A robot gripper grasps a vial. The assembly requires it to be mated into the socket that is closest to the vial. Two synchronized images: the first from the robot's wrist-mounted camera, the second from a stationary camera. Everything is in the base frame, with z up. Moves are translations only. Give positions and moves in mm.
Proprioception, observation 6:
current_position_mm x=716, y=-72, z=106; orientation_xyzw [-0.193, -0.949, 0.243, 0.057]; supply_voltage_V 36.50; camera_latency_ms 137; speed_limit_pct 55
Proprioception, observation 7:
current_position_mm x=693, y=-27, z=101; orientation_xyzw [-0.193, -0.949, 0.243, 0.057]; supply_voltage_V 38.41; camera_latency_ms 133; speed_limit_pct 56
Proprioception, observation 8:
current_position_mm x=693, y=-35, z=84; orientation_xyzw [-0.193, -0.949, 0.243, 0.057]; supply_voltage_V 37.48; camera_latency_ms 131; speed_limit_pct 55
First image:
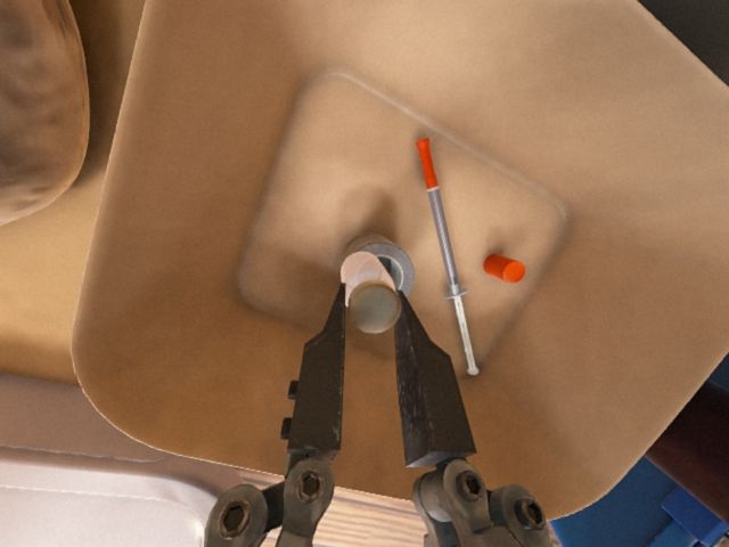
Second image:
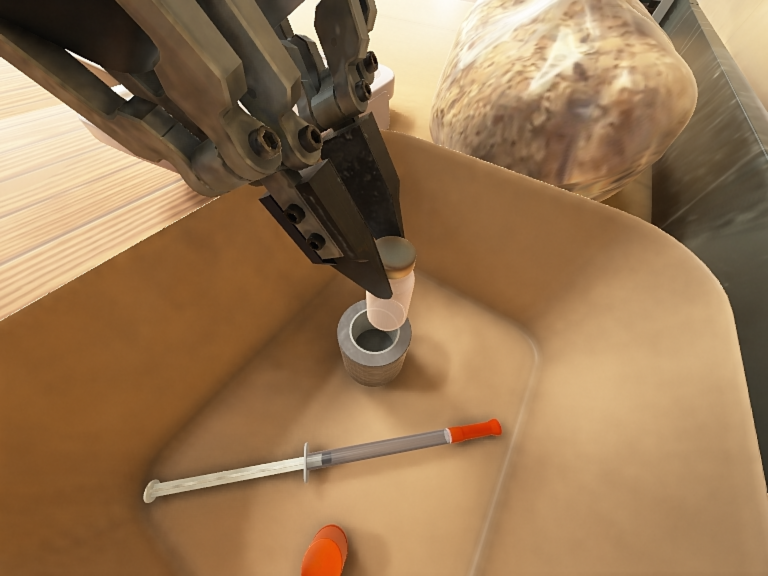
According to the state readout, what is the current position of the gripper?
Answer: x=693, y=-35, z=84
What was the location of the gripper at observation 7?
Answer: x=693, y=-27, z=101
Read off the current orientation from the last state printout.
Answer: [-0.193, -0.949, 0.243, 0.057]
